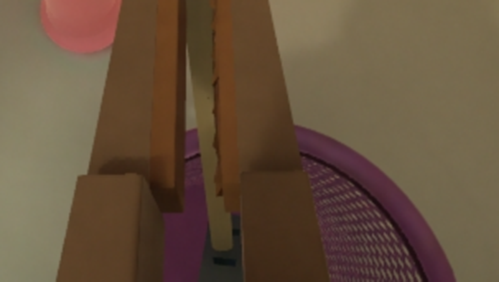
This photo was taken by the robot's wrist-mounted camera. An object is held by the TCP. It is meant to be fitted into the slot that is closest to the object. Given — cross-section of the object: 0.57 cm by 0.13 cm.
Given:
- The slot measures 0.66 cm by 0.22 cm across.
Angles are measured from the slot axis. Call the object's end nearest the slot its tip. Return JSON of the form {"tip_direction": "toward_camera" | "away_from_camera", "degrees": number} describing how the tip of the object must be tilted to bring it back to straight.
{"tip_direction": "toward_camera", "degrees": 14}
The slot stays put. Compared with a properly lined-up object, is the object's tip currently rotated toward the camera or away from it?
The tip is rotated 14° away from the camera.
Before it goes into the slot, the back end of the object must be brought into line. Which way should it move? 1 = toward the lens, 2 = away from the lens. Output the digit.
2
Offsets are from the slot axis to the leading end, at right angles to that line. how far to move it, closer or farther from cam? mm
closer, 2.9 mm
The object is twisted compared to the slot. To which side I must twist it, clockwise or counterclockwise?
Clockwise
